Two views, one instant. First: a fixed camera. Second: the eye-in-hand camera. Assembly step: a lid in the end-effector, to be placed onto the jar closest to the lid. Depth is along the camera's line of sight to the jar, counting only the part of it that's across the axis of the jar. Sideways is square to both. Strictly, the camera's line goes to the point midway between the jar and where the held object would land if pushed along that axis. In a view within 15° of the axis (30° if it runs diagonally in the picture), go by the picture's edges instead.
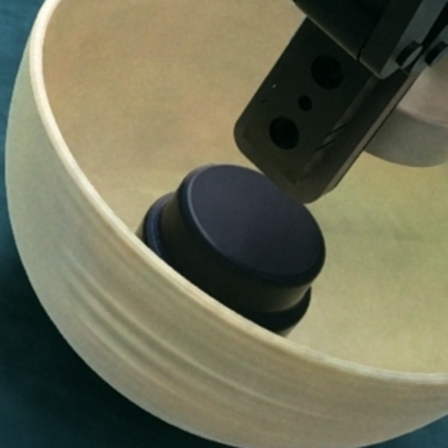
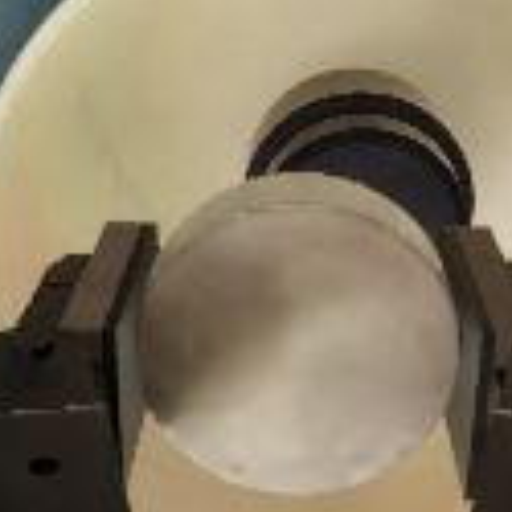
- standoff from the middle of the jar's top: 34 mm
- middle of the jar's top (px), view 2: (363, 235)
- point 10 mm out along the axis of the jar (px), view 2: (367, 260)
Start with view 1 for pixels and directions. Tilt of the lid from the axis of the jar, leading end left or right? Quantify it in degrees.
left, 0.9 degrees
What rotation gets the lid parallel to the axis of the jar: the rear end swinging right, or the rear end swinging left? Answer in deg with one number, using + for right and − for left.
-0.9
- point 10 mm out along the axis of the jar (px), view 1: (279, 186)
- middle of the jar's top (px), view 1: (256, 218)
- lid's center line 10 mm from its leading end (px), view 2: (297, 351)
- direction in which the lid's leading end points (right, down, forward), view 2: [0.06, -0.27, 0.96]
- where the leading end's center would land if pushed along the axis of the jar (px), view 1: (290, 209)
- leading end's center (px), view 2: (297, 316)
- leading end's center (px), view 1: (372, 95)
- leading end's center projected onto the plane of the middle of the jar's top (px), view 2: (296, 220)
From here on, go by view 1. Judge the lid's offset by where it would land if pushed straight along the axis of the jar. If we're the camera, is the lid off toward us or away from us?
away from us
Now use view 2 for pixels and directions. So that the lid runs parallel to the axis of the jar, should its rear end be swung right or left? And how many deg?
0.0 degrees
